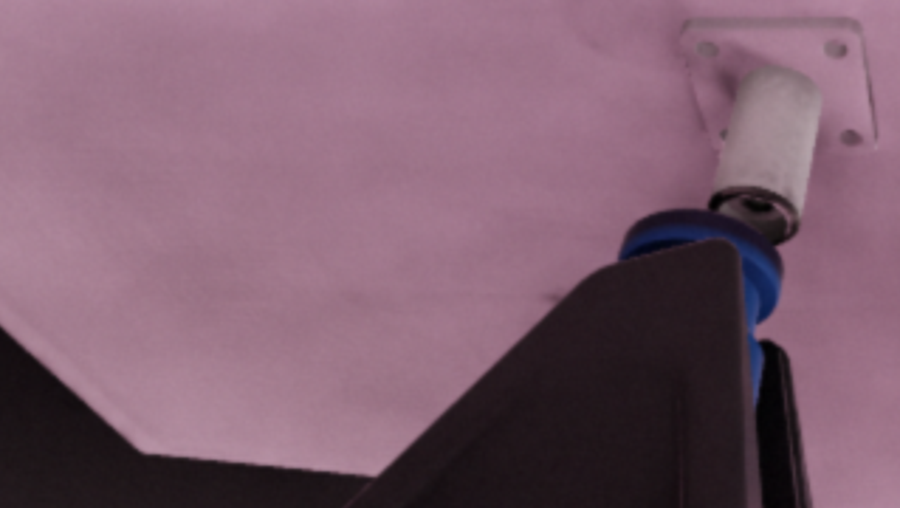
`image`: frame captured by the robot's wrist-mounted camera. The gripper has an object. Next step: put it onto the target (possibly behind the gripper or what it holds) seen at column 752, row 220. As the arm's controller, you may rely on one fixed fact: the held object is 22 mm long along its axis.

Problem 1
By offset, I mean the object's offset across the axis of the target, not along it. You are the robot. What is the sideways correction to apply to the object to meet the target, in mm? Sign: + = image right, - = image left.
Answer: +3.5 mm

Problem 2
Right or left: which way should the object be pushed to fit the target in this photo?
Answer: It should be pushed to the right.

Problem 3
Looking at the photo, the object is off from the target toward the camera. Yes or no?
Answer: No

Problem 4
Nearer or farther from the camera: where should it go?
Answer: nearer

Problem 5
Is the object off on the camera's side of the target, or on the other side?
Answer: the other side
